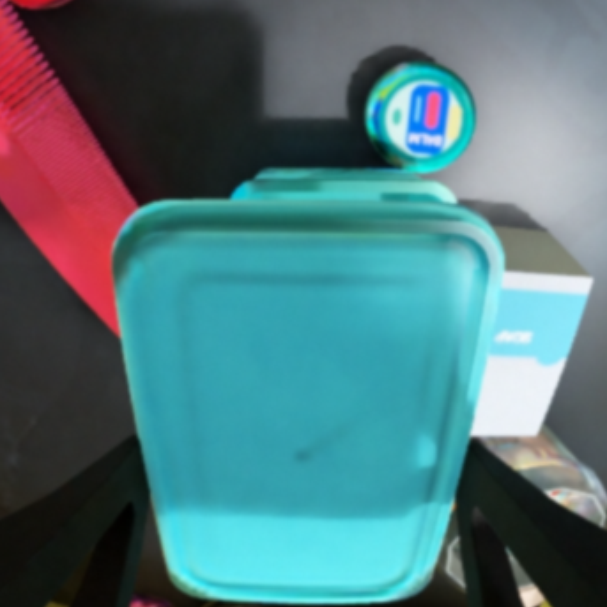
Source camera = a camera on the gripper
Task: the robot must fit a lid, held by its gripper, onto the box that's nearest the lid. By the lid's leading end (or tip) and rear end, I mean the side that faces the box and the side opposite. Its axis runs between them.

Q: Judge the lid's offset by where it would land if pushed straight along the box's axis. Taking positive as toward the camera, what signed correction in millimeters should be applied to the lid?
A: -17 mm
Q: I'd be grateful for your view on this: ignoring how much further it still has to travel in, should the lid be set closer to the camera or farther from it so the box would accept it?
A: farther
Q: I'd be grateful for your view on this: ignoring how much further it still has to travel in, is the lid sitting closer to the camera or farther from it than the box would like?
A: closer
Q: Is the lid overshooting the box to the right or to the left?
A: left
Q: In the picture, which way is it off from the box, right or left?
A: left
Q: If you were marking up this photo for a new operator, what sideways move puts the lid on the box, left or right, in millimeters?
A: Right, 11 mm
